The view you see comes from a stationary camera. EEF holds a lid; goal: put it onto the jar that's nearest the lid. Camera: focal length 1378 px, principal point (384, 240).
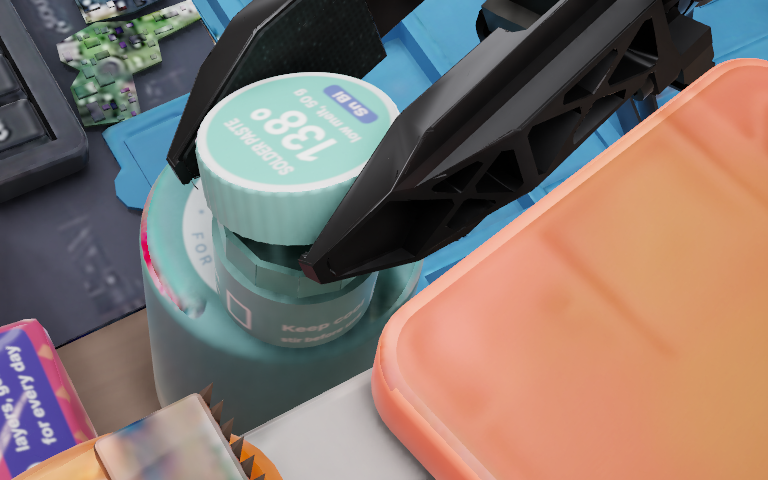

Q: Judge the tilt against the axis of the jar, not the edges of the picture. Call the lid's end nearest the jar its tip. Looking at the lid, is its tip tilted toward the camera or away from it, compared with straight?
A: toward
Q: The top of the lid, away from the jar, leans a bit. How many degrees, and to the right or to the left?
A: 11° to the left
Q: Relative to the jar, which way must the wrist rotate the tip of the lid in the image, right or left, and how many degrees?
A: Left, 11 degrees
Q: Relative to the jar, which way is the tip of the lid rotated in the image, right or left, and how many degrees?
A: Right, 11 degrees
